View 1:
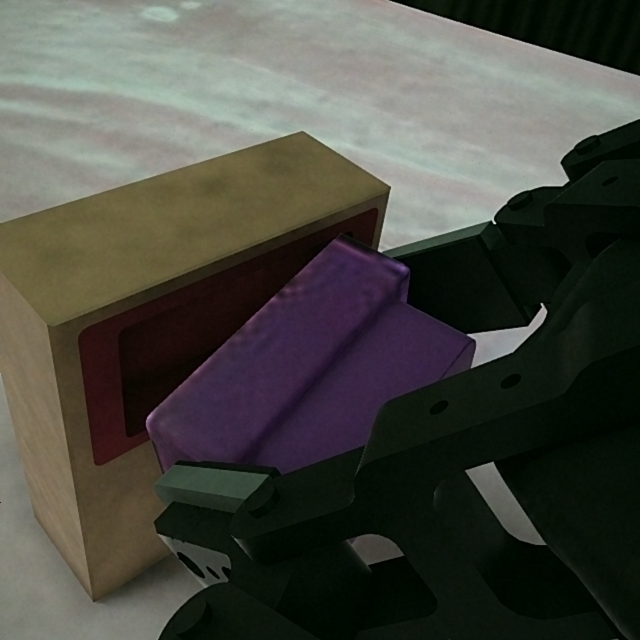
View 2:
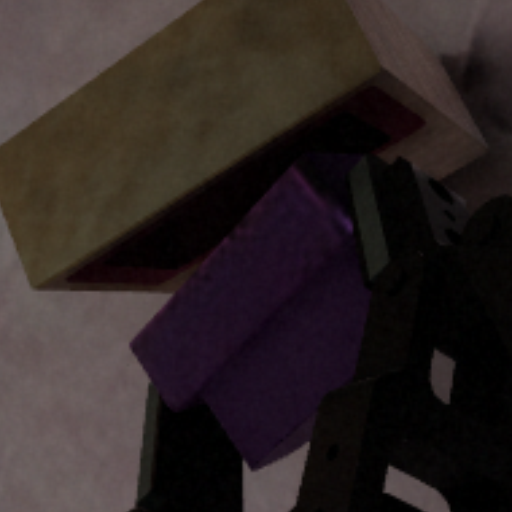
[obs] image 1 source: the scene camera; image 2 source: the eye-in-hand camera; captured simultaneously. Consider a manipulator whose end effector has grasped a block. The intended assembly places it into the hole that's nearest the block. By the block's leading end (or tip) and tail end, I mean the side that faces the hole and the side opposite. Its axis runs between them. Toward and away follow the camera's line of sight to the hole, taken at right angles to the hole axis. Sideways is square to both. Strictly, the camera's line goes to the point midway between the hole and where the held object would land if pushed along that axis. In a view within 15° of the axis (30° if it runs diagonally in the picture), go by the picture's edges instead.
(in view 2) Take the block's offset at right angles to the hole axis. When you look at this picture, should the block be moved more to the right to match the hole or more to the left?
right
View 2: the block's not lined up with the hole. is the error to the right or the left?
to the left
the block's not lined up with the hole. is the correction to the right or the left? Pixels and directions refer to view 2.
to the right
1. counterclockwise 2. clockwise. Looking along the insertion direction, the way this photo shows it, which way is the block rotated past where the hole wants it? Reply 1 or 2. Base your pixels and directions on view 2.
1
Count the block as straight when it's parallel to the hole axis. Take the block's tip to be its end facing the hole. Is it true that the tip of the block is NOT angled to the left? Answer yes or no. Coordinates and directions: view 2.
no
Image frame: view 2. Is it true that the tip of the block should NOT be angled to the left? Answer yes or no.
yes
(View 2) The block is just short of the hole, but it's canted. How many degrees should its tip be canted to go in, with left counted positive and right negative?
-11°
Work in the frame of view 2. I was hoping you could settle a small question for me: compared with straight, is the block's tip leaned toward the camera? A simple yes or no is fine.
No
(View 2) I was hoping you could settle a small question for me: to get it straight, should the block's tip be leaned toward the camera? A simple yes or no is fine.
Yes
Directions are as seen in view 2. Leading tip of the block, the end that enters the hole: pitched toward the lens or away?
Away
